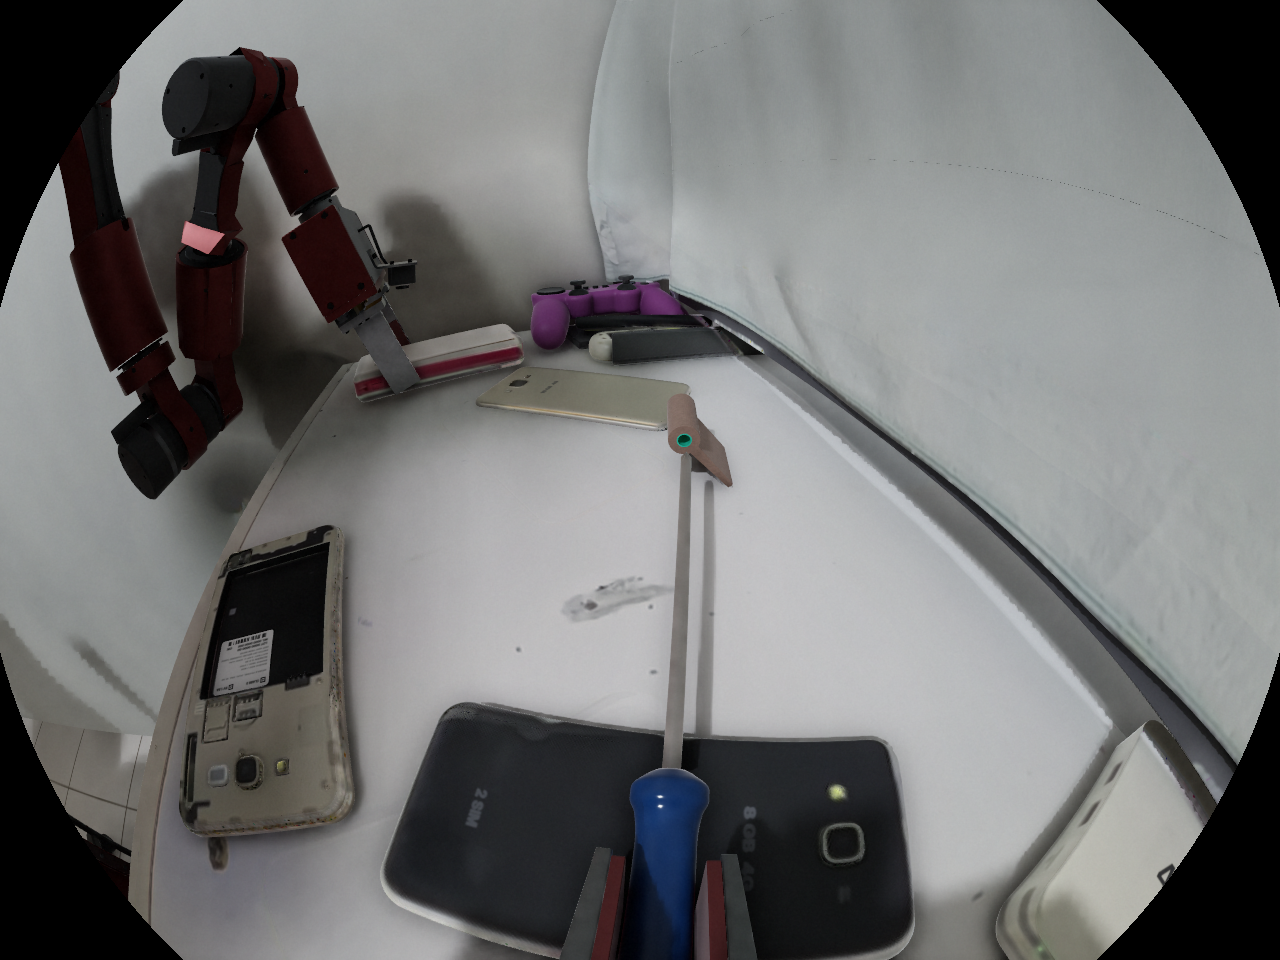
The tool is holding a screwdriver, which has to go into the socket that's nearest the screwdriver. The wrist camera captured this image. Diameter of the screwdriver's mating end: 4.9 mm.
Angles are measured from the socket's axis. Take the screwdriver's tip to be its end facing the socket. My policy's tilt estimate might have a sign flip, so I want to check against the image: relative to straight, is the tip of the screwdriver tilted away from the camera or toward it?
The tip is tilted toward the camera.
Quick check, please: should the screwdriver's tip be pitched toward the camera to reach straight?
No
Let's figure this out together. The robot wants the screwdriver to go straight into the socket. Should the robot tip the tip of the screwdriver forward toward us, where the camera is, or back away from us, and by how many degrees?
Back away from us, 3 degrees.
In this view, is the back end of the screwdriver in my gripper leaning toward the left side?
Yes
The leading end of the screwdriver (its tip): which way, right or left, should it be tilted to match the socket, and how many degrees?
Left, 4°
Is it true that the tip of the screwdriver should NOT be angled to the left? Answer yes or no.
no
